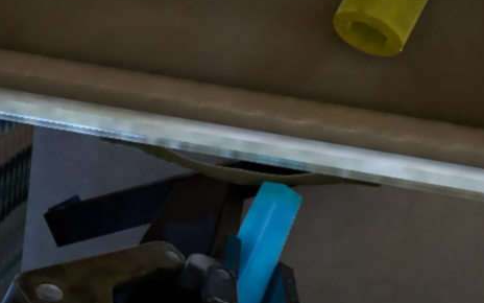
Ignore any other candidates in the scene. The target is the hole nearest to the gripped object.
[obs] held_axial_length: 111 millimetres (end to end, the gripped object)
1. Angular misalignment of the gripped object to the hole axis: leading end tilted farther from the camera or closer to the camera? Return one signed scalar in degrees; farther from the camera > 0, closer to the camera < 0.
21

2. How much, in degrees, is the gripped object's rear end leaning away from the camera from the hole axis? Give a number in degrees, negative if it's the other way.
-21

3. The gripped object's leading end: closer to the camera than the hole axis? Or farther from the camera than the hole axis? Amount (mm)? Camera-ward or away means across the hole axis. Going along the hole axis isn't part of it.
closer, 3 mm

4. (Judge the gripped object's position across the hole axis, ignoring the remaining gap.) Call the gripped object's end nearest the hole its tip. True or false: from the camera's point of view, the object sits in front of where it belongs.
True

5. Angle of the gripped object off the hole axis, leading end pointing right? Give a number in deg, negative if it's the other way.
-4

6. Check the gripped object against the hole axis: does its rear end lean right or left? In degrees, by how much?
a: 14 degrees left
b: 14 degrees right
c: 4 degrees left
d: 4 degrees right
d

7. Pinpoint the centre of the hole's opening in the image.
x=366, y=35

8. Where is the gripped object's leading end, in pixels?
x=282, y=192

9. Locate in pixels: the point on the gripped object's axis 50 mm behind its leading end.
x=241, y=288

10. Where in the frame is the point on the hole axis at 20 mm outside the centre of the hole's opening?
x=348, y=68

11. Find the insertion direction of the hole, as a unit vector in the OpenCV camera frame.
[0.48, -0.87, 0.10]

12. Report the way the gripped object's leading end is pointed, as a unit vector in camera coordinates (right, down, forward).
[0.39, -0.80, 0.46]

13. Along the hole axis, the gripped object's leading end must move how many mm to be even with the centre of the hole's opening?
91 mm

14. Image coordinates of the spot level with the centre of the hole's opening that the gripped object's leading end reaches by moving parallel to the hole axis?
x=367, y=32
